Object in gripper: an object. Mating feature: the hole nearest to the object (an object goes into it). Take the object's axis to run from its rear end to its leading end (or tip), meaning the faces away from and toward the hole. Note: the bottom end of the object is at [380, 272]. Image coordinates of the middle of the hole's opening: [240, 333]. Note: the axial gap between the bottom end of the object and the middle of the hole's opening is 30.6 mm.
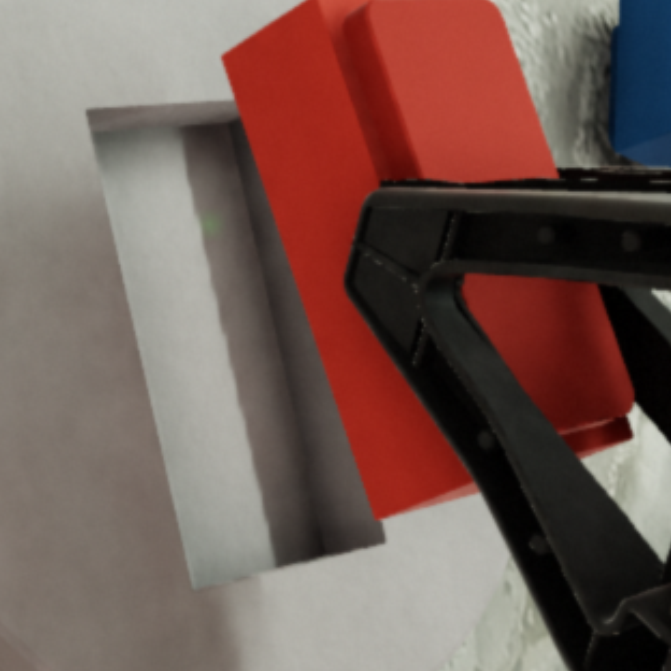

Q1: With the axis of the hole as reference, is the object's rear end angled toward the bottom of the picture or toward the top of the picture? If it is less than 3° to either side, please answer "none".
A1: up
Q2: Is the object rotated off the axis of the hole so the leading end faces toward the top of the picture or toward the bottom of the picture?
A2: down
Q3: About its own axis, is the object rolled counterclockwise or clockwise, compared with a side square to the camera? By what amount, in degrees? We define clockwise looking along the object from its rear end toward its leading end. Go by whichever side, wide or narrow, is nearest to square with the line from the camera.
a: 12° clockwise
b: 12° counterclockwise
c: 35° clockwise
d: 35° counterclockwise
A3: a
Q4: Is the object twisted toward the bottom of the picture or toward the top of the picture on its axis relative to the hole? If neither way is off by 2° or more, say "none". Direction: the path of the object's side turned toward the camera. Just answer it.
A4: none
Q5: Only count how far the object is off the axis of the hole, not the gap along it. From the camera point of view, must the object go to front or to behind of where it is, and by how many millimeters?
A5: To front, 1.2 mm
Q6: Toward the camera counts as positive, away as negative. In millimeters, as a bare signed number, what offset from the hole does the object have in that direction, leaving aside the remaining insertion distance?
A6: -1.2
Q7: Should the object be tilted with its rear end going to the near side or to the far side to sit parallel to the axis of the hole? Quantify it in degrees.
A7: near side, 5°
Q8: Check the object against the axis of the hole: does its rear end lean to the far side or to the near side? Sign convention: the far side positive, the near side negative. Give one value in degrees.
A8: 5
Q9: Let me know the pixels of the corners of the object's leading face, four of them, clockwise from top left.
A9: [219, 55], [385, 47], [532, 478], [374, 521]
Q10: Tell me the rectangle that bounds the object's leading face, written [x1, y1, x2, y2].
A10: [219, 47, 532, 521]
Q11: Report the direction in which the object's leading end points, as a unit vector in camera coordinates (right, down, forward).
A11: [-0.68, 0.31, 0.67]
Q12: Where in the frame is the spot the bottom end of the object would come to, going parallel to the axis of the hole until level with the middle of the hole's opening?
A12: [243, 319]
